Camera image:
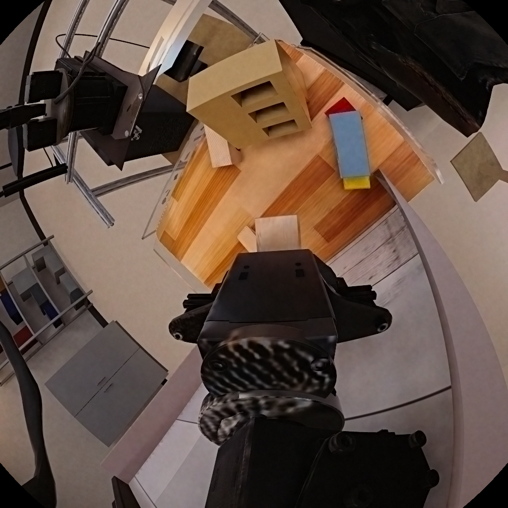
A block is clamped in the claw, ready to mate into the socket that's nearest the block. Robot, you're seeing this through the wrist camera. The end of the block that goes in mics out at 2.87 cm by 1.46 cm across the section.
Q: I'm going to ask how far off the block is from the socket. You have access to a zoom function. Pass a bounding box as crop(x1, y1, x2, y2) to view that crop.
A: crop(190, 70, 400, 280)
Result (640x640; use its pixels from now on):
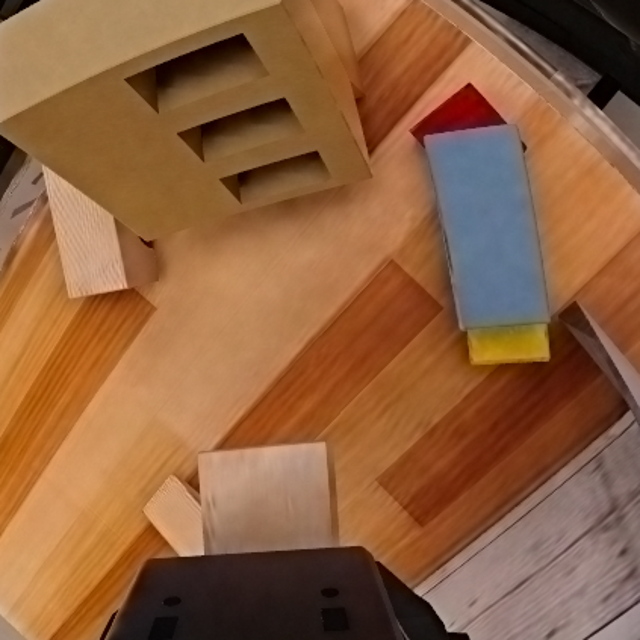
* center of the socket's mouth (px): (242, 131)
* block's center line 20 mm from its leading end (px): (273, 535)
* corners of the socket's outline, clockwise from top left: (176, 133), (284, 97), (306, 132), (204, 163)
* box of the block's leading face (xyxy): [196, 438, 333, 454]
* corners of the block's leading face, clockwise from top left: (196, 450), (325, 438), (333, 444), (215, 454)
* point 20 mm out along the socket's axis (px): (250, 189)
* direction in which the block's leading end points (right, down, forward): [-0.07, -0.99, -0.07]
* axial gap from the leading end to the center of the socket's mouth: 90.4 mm
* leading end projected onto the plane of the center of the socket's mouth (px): (230, 126)

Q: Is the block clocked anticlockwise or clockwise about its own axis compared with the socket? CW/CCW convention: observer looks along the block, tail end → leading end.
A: clockwise

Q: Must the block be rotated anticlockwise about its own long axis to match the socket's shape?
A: yes

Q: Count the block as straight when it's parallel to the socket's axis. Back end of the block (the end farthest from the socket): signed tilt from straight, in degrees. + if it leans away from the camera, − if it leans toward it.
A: 7°

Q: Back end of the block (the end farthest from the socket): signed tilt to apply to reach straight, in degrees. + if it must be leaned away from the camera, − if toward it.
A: -7°

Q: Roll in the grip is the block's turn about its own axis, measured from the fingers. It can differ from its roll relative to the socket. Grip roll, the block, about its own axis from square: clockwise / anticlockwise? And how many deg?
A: anticlockwise, 11°

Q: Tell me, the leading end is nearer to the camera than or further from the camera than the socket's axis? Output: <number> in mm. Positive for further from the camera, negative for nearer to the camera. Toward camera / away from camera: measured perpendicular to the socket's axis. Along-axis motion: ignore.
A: -2.8

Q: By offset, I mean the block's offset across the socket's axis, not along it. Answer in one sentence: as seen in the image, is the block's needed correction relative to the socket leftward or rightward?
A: Its needed correction is rightward.

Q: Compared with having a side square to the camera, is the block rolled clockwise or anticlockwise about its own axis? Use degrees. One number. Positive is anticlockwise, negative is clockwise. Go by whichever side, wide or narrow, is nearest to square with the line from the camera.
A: 12
